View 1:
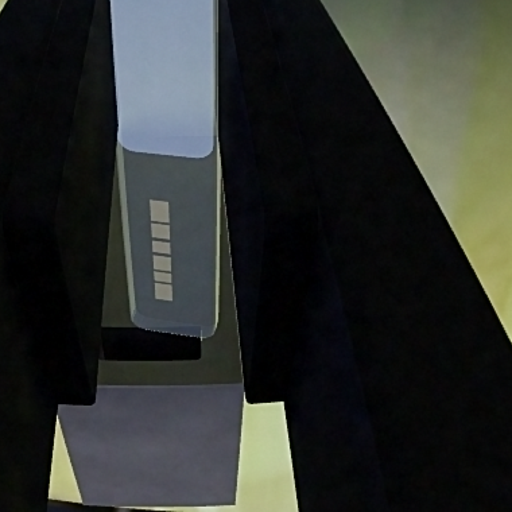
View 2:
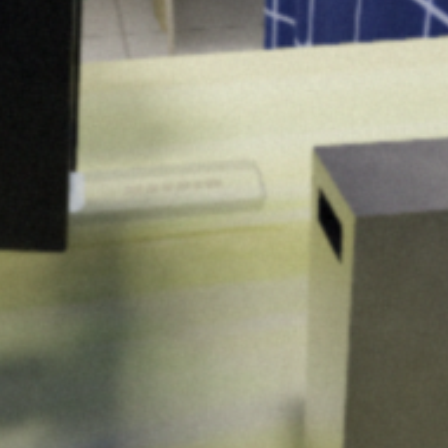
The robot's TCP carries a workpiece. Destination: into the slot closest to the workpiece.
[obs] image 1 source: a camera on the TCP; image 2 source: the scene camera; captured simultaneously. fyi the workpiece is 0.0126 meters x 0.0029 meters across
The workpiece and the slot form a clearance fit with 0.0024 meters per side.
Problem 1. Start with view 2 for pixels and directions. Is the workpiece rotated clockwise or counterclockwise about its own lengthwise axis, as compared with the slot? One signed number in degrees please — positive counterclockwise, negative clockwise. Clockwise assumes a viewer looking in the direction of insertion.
-13

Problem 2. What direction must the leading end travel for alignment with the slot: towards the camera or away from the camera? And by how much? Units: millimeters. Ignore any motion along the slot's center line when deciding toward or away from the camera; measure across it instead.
0.9 mm towards

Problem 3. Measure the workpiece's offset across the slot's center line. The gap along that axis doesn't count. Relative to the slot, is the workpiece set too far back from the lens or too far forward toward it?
Too far back from the lens, 0.9 mm.

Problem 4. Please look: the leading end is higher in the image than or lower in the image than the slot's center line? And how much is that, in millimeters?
8.5 mm higher

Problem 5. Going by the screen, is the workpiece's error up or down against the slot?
The error is up on the screen.

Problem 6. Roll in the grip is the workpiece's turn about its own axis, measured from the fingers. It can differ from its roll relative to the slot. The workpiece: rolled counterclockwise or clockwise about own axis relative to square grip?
clockwise

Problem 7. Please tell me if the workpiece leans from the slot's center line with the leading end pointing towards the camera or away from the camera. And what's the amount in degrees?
0°
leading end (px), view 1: (174, 328)
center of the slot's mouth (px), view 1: (149, 343)
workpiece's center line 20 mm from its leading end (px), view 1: (170, 227)
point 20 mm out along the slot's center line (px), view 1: (142, 259)
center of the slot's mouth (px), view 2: (329, 223)
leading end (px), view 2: (261, 182)
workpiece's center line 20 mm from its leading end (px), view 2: (153, 191)
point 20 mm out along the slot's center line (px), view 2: (222, 231)
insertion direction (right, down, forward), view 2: [0.99, -0.07, 0.12]
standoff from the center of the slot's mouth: 12.0 mm
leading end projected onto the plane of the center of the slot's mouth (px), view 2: (324, 178)
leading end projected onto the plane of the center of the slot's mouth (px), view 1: (176, 375)
